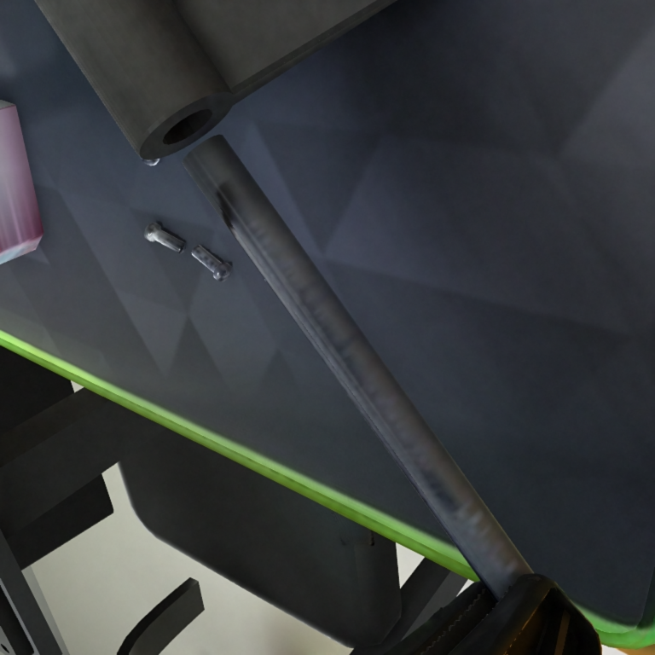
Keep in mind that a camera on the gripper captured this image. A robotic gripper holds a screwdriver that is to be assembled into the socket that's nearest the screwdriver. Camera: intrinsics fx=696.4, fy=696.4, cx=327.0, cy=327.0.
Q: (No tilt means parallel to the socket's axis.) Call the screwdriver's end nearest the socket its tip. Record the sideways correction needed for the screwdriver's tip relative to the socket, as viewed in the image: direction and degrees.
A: Right, 2°
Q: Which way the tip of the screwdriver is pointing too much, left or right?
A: It points too much to the left.
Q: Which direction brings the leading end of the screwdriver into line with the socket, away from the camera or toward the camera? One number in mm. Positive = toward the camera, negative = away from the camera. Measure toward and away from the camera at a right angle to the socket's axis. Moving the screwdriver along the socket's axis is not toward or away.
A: 5
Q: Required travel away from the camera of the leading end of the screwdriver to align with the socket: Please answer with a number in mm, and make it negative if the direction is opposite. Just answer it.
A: -5
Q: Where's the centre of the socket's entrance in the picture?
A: [187, 127]
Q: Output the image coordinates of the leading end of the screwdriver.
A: [202, 149]
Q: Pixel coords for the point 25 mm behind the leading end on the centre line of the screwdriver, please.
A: [304, 291]
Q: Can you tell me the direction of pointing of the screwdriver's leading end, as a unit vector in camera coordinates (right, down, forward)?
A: [-0.58, -0.81, -0.05]
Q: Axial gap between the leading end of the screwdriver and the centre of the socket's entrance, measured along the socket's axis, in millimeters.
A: 2 mm
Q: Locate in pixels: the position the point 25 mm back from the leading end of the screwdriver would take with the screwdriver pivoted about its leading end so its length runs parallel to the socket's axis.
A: [299, 294]
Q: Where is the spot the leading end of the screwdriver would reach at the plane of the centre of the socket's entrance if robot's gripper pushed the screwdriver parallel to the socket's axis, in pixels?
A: [193, 135]
